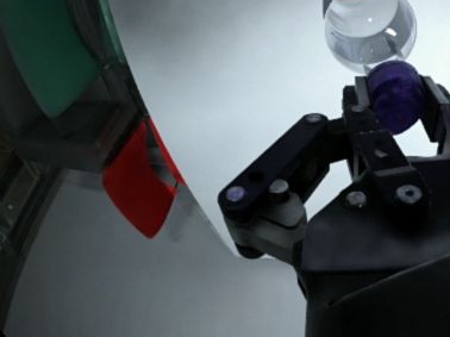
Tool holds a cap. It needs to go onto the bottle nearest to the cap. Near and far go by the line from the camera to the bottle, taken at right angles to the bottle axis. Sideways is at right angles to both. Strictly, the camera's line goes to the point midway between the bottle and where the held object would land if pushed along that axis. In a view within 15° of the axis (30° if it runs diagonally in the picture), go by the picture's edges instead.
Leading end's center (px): [392, 84]
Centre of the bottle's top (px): [385, 69]
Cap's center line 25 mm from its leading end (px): [399, 113]
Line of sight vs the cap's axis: 37°
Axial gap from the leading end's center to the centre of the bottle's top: 15.3 mm
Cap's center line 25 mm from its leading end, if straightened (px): [402, 113]
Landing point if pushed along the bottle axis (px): [387, 69]
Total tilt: 4°
